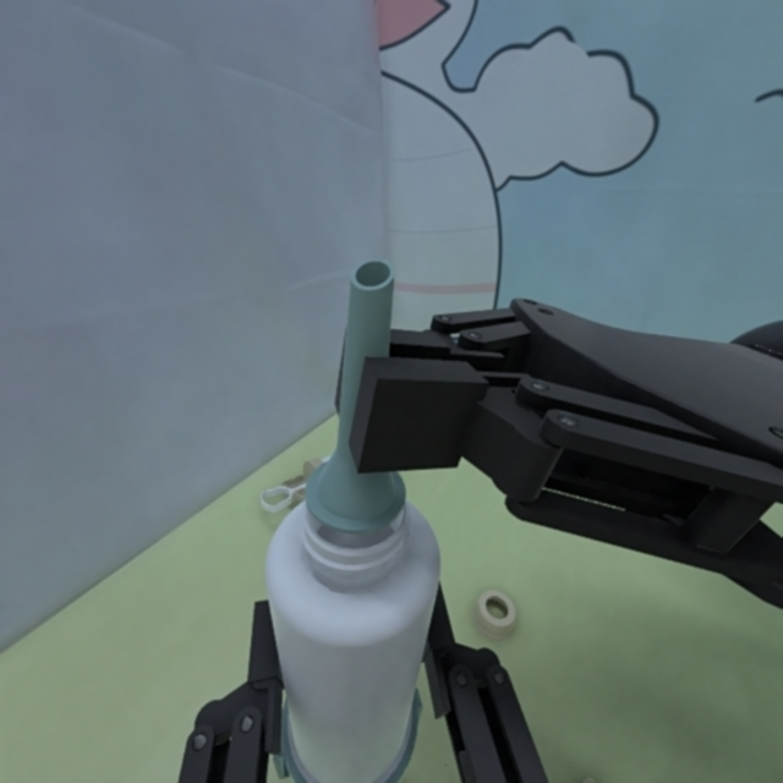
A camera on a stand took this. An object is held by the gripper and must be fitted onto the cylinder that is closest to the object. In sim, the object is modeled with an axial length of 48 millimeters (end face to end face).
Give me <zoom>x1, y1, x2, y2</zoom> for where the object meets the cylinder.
<zoom>200, 230, 640, 670</zoom>
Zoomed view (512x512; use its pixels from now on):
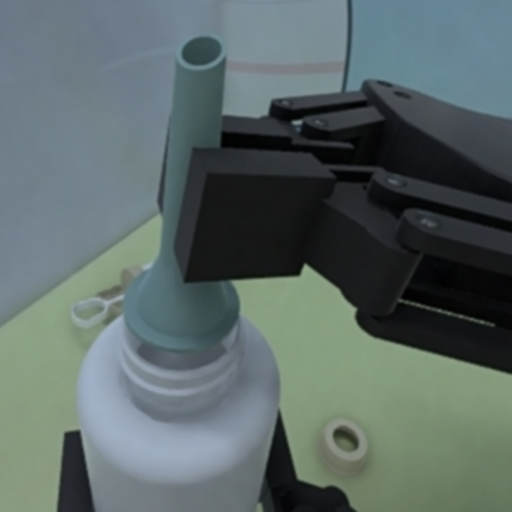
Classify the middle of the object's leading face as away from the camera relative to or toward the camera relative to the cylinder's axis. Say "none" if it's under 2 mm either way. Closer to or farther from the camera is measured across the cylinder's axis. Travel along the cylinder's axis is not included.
none
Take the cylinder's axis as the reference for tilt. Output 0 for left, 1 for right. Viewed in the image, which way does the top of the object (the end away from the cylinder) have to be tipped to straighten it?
0
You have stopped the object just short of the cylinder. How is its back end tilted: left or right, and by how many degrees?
Right, 3°
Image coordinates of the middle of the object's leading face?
(182, 304)
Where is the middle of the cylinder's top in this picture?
(182, 321)
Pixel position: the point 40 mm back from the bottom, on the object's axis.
(197, 97)
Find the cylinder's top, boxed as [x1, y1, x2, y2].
[120, 279, 243, 376]
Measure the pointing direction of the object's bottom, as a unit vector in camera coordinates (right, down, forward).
[-0.10, 0.86, 0.50]
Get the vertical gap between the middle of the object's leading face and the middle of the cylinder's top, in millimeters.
5 mm
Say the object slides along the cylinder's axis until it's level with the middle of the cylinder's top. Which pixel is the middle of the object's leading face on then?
(181, 321)
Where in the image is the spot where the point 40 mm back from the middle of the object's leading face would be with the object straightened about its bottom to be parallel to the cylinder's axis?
(183, 96)
